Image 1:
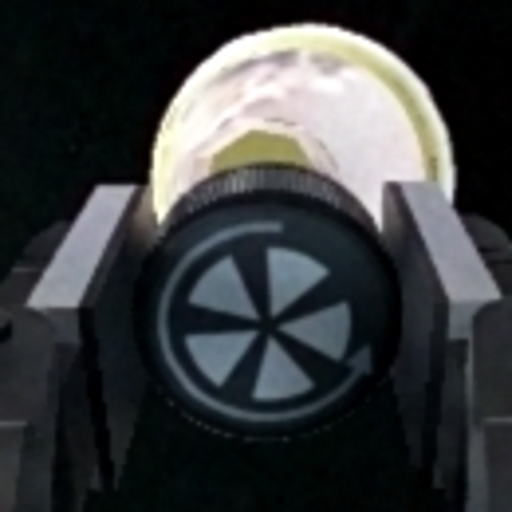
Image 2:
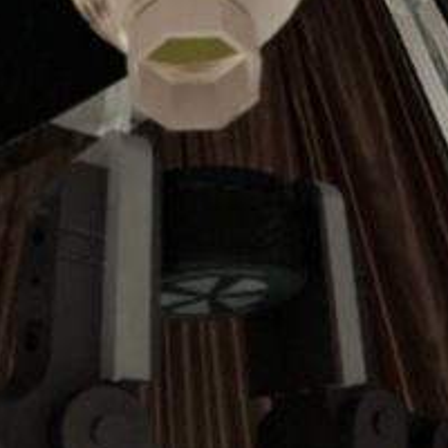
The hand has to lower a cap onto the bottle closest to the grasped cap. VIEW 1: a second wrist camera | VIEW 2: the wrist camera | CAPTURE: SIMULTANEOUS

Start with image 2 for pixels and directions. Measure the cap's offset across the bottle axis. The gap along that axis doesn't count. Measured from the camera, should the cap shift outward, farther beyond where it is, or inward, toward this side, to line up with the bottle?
Inward

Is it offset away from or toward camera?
Away

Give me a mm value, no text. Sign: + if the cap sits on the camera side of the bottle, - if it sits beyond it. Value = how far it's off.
-10

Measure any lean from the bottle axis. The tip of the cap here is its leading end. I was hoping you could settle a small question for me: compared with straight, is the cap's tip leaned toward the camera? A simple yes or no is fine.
Yes

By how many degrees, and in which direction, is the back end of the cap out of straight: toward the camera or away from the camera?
12.9°, away from the camera

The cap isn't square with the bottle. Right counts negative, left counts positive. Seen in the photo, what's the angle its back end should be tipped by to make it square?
1.7°

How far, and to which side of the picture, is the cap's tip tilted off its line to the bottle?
1.7° to the left

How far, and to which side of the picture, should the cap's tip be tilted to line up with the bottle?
1.7° to the right
